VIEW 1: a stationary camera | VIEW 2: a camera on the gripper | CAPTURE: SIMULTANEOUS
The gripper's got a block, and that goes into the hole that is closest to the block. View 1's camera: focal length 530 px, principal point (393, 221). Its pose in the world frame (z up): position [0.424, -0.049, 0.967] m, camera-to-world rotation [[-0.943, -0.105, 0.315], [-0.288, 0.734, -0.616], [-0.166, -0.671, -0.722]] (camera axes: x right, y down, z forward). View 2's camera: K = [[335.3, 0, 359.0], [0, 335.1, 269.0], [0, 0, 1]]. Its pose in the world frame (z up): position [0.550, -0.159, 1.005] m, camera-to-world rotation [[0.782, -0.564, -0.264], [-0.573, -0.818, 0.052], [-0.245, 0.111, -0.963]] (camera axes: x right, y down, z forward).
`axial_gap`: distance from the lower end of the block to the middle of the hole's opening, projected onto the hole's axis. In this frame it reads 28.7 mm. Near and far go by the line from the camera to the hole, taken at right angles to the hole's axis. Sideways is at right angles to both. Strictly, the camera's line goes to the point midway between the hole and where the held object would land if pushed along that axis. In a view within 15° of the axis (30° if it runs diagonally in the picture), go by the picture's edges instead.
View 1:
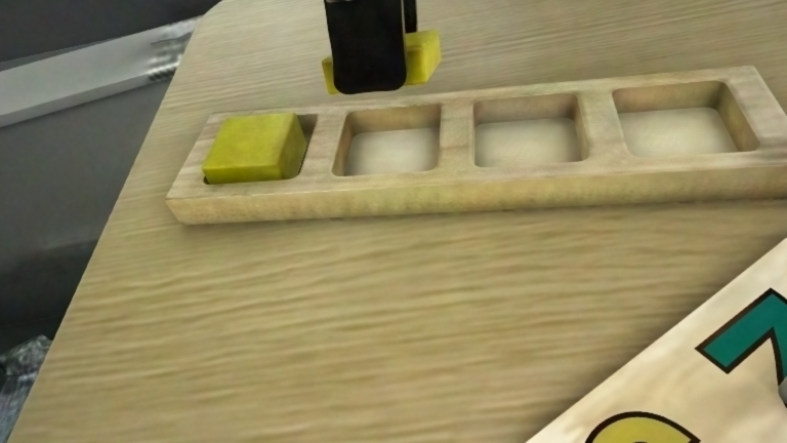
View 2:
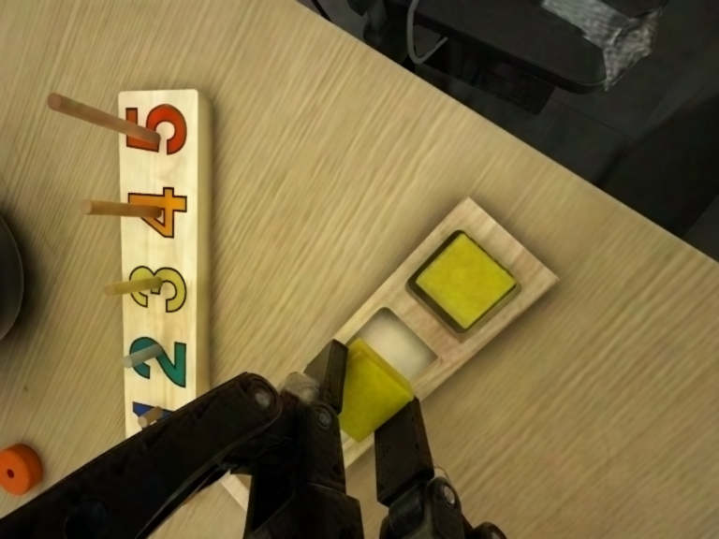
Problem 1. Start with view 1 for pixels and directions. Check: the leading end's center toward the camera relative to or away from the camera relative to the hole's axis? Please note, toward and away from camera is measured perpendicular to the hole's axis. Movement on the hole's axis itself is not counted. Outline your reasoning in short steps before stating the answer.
View 1: leading end at (387, 77), hole at (388, 138)
View 2: leading end at (358, 382), hole at (386, 358)
Let g be the gap along the axis, d the offset away from view 1's camera, and s the offset to the right in view 1
s ≈ 4.1 mm
In view 1 it looks 19.1 mm out along the axis: 0.79 g + 0.61 d - 0.01 s = 19.1
In view 2 it looks -6.5 mm across the axis (right is positive): 0.99 d - 0.12 s = -6.5
Solving: g = 28.9 mm, d = -6.1 mm
Answer: toward
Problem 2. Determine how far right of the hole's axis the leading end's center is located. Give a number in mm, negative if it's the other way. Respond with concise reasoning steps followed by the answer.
Leading end at (387, 77), hole at (388, 138)
Gap along the axis ≈ 28.7 mm
Pushed straight in, it lands at (401, 145)
Its miss has a component of 11.2 px right
Scale that way ≈ 2.7 px/mm
Offset = 11.2 / 2.7 = 4.1 mm
Answer: 4.1
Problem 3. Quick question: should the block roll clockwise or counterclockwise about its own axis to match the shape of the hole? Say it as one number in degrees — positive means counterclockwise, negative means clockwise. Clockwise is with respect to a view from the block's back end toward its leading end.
4
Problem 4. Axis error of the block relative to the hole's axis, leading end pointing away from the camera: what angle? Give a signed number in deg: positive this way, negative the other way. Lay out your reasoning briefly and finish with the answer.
If it were straight, the block would be seen about 59° from end-on
It's seen about 78° from end-on
Its back end leans 78 - 59 = 19° away from the camera, so its leading end points toward the camera
Answer: -19
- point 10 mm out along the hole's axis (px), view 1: (383, 116)
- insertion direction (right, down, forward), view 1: [0.17, 0.67, 0.72]
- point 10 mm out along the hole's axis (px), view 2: (383, 365)
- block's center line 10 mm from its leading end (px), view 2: (359, 398)
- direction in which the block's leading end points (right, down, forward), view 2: [-0.04, -0.31, 0.95]
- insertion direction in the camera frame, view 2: [0.24, -0.11, 0.96]
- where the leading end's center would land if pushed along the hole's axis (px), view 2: (372, 357)
